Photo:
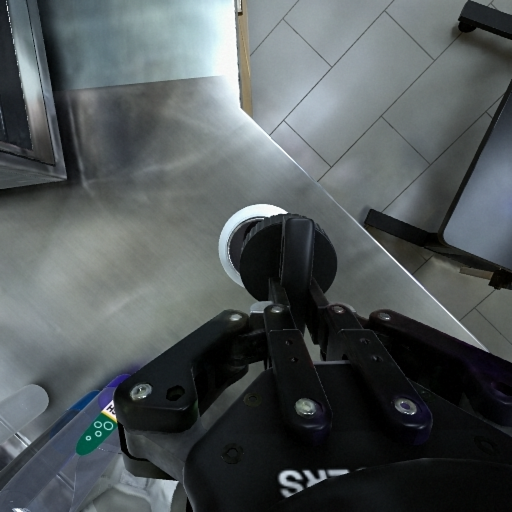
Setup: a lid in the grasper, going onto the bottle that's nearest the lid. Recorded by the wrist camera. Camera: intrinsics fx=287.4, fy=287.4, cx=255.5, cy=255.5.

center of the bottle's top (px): (259, 251)
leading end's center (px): (285, 256)
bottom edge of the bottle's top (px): (259, 283)
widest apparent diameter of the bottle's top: 66 px
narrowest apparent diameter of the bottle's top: 64 px
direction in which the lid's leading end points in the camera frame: [0.02, -0.40, 0.91]
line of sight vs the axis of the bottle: 6°
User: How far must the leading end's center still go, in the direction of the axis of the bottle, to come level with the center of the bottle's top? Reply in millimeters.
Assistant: Can't tell exactly from nearly end-on: probably 29 to 56 mm. A look from the side would settle it.
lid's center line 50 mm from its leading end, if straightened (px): (288, 265)
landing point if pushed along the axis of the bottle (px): (284, 252)
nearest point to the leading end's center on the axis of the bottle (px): (256, 255)
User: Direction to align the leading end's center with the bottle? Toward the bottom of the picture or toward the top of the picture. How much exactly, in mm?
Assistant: up, 1 mm
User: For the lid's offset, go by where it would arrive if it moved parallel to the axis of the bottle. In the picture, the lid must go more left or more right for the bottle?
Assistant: More left
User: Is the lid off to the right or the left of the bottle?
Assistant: It's off to the right.
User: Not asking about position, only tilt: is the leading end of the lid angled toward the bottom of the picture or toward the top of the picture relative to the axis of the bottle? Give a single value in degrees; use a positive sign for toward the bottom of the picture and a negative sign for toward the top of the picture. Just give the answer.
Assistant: -18
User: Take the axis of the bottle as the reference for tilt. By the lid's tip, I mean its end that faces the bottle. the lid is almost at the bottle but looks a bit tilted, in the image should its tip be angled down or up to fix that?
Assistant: its tip should be angled down.
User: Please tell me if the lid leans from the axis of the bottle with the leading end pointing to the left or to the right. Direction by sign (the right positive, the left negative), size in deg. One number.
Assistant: -3
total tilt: 19°
